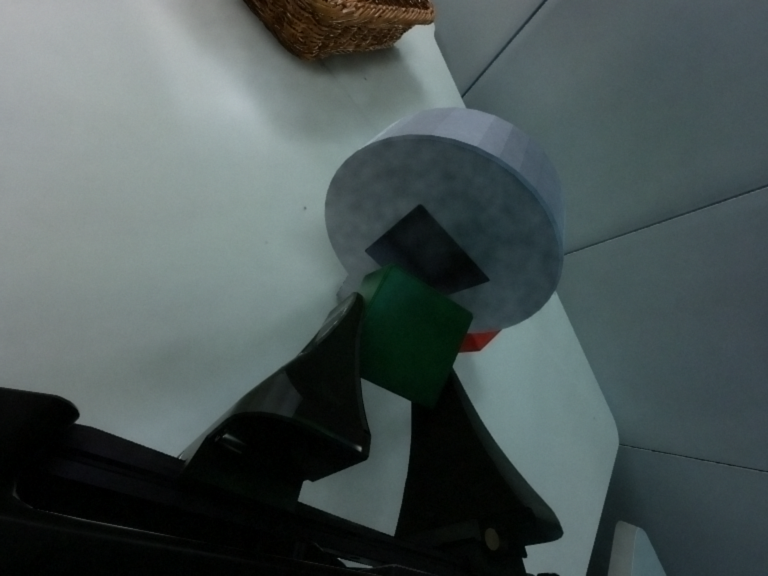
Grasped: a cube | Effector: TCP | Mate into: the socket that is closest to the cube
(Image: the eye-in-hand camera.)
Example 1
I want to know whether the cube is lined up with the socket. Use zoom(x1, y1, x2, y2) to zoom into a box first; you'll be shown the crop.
zoom(310, 200, 610, 500)
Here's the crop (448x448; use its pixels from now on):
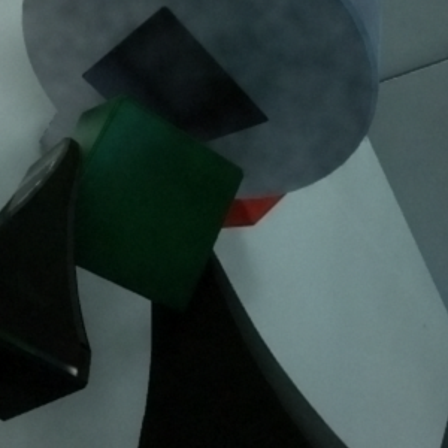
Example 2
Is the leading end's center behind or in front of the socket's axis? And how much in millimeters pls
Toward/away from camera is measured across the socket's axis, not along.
Behind, 9.1 mm
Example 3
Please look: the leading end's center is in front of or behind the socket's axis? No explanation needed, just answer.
Behind
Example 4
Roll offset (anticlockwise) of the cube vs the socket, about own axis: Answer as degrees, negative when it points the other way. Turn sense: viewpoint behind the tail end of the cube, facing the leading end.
+5
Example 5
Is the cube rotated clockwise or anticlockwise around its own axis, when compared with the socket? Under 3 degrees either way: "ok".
Anticlockwise
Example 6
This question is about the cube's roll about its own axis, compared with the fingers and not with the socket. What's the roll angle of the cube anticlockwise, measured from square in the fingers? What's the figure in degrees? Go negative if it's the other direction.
+7
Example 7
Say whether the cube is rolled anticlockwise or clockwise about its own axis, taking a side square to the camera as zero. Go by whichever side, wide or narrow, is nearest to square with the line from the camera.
Clockwise
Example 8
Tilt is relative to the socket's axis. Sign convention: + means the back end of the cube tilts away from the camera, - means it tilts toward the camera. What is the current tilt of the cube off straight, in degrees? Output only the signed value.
+22
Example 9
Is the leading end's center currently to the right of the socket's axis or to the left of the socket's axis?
Right
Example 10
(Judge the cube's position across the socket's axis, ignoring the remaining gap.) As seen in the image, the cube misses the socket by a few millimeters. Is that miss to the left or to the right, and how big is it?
To the right, 3.7 mm
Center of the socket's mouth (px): [165, 95]
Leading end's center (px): [154, 136]
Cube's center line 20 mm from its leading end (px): [130, 184]
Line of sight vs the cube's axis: 76 degrees
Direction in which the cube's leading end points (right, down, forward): [0.46, -0.87, 0.20]
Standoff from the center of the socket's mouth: 12.5 mm
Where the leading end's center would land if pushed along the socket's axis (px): [166, 114]
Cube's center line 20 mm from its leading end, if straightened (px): [132, 178]
